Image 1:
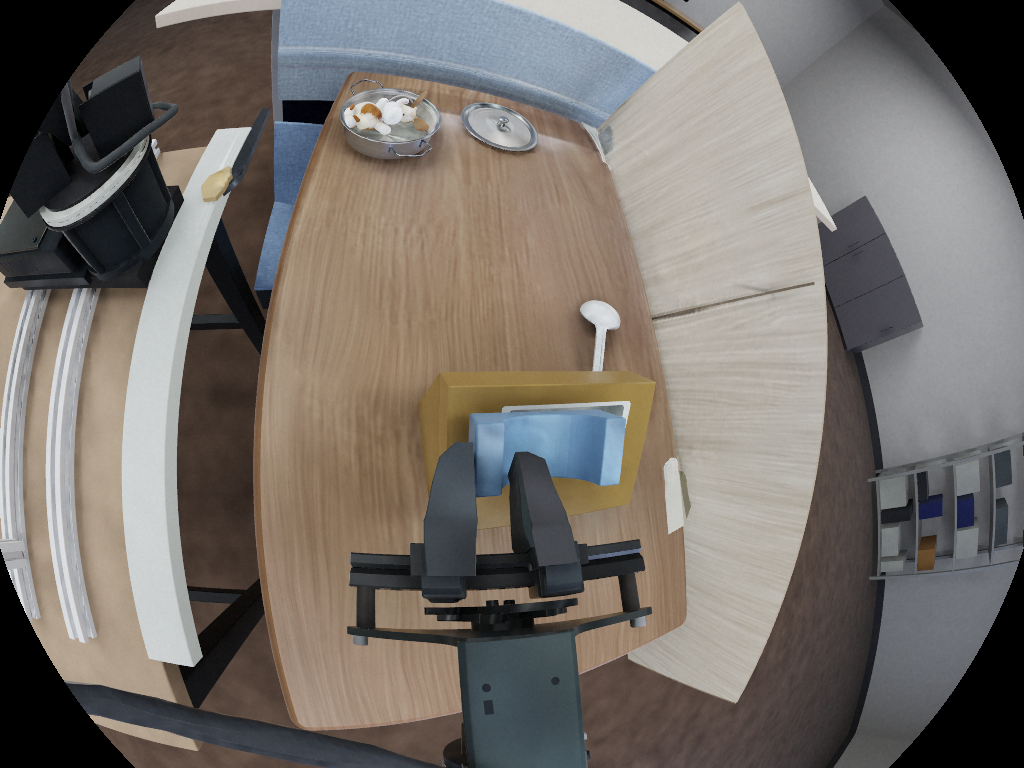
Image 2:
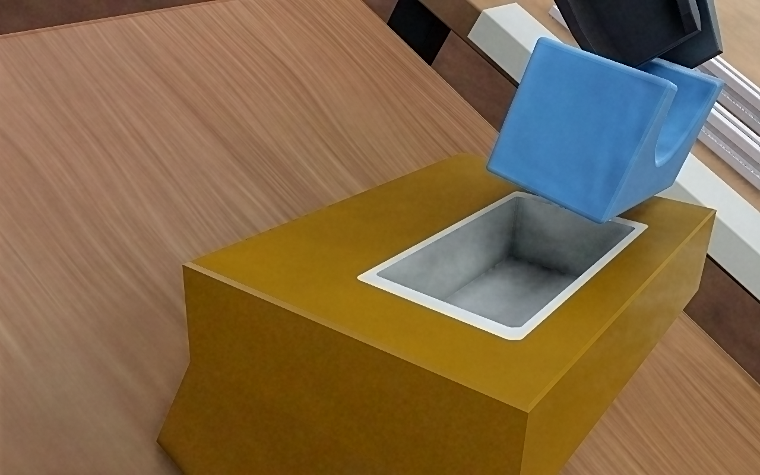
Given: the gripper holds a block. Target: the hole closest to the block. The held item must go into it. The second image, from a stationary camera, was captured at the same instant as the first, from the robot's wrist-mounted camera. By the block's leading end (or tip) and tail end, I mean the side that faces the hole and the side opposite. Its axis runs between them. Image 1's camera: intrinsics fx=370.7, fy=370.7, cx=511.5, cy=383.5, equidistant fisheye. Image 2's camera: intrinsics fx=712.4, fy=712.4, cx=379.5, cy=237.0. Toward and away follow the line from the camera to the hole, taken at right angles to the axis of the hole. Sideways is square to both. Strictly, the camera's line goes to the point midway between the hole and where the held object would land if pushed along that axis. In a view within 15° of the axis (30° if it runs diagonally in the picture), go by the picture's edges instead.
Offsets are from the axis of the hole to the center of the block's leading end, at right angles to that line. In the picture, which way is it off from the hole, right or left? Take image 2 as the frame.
right

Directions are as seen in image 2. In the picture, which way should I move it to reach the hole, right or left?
left

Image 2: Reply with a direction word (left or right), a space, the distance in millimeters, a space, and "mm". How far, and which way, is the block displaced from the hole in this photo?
right 14.1 mm

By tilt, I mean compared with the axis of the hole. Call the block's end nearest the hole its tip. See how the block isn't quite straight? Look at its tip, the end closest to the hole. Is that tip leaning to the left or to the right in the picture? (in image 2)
Left

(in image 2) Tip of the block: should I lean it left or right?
Right.

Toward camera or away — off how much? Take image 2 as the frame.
20.2 mm away from the camera.

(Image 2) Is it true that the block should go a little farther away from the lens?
No

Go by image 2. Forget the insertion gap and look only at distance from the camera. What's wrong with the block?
Too far from the camera.
